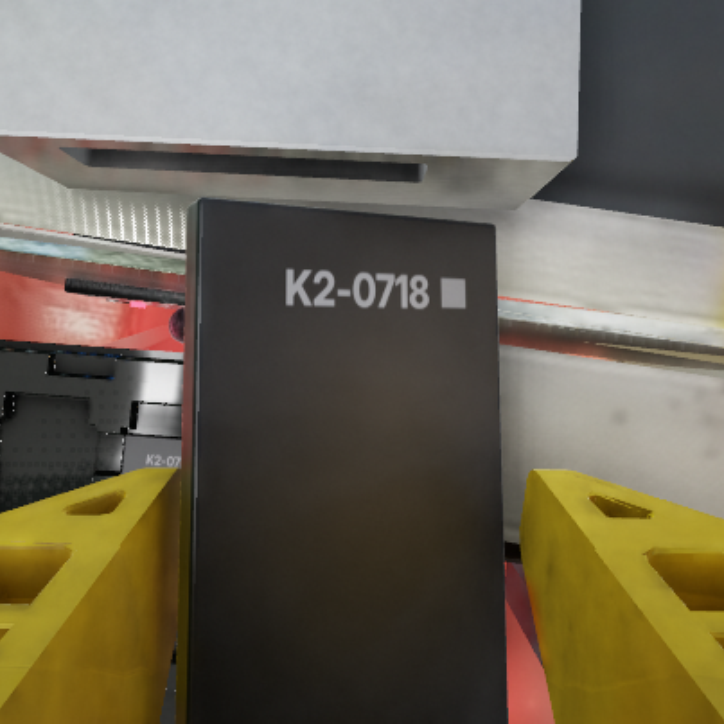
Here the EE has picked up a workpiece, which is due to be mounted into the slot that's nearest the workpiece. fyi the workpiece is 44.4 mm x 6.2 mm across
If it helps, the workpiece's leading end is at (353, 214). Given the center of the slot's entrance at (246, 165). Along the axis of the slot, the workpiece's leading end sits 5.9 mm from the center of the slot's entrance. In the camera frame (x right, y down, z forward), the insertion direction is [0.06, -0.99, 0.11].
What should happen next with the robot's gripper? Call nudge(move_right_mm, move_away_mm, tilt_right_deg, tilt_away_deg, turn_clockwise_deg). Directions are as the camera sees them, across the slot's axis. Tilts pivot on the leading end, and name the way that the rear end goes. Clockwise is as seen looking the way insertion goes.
nudge(-15.0, 1.0, -3, 0, -29)
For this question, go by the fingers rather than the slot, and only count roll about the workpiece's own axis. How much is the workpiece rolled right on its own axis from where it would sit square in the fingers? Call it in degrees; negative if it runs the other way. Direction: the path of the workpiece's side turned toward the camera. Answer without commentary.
28
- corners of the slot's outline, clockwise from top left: (55, 146), (428, 164), (422, 182), (86, 166)
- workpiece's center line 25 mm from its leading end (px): (353, 401)
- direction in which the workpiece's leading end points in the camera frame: [0.00, -0.99, 0.11]
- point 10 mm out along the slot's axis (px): (240, 237)
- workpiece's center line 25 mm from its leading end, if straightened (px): (342, 400)
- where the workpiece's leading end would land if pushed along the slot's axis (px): (355, 171)
